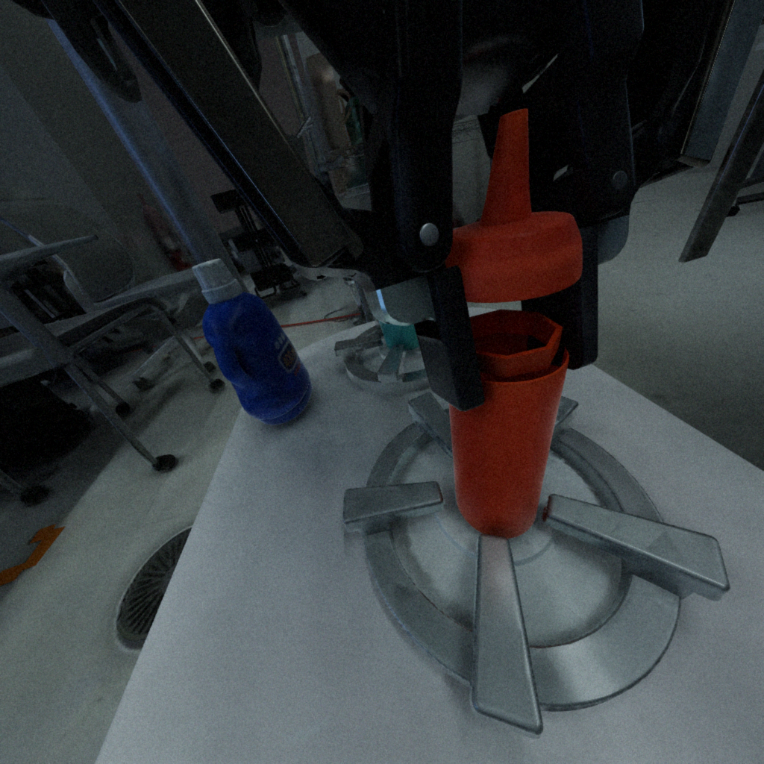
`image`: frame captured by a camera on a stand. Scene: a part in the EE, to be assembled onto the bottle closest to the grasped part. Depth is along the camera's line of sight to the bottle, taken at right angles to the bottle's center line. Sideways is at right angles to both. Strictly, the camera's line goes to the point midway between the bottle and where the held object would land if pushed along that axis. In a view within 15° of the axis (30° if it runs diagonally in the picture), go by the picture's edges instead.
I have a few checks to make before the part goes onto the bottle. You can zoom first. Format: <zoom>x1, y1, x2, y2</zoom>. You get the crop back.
<zoom>280, 70, 710, 500</zoom>
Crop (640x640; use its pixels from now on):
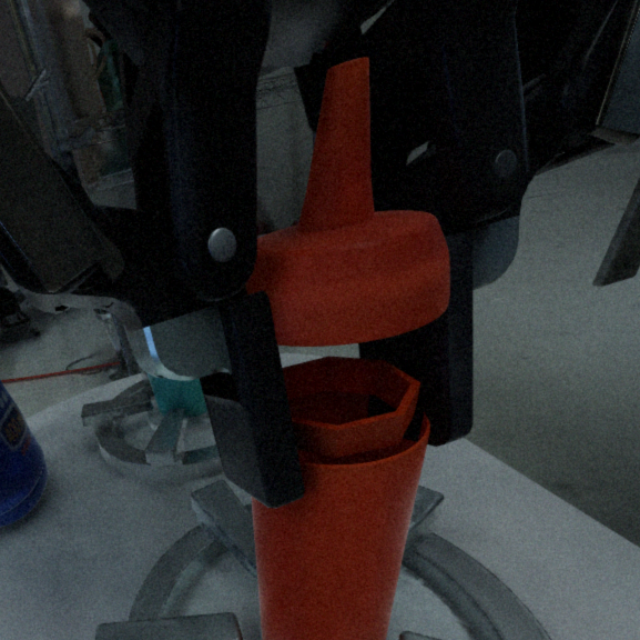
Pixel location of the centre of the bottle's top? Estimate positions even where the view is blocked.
(333, 387)
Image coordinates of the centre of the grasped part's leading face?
(328, 310)
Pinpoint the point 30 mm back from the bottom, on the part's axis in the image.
(342, 86)
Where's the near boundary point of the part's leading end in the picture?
(324, 351)
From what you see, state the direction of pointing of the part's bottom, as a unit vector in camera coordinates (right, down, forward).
[0.20, 0.78, 0.59]
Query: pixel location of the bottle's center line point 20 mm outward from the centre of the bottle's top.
(339, 281)
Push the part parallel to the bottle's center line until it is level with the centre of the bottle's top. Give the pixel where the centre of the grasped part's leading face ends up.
(324, 383)
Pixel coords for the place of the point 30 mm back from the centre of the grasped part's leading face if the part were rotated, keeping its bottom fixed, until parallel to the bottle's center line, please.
(338, 87)
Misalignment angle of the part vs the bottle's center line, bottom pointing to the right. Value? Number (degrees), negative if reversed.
-0.9
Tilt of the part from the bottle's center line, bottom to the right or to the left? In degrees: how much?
Left, 0.9 degrees
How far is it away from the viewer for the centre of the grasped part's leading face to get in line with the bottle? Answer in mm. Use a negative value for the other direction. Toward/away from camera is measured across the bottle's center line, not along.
-2.1
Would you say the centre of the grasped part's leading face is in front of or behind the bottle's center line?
Behind
